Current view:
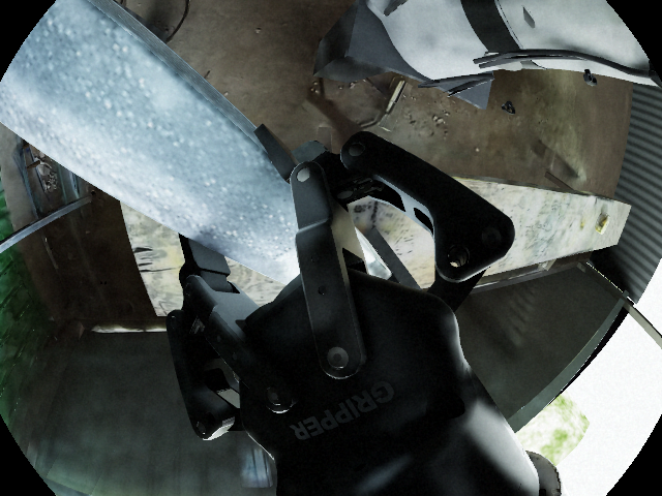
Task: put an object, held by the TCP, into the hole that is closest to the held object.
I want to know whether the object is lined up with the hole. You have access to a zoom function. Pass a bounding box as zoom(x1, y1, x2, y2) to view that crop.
zoom(150, 60, 490, 400)
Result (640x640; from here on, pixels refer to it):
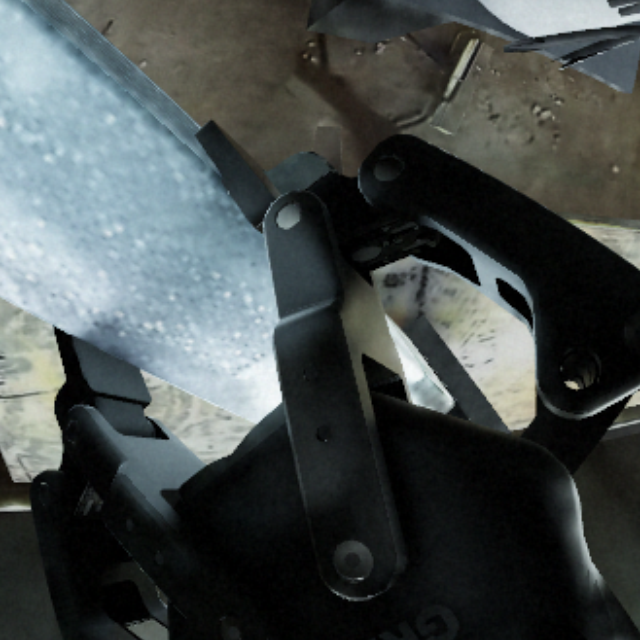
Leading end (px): [386, 400]
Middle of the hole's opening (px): [403, 416]
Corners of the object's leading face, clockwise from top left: [325, 395], [404, 332], [457, 404], [366, 472]
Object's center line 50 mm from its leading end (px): [334, 362]
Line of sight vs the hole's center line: 24 degrees
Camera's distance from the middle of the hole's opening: 25.9 cm
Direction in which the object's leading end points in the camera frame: [0.50, 0.39, 0.77]
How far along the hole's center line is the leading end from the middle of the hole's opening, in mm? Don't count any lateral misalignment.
Unclear from this far: roughly 23 to 50 mm. A closer look would help.
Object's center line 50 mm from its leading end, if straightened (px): [345, 361]
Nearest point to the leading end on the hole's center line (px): [387, 401]
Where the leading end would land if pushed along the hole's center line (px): [402, 415]
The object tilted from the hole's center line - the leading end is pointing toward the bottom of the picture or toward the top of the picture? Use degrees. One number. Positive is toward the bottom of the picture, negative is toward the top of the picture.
+1
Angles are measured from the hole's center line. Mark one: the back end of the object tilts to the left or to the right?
left
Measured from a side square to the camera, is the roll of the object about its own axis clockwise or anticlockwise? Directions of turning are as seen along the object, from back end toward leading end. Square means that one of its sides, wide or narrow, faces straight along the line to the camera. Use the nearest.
Clockwise
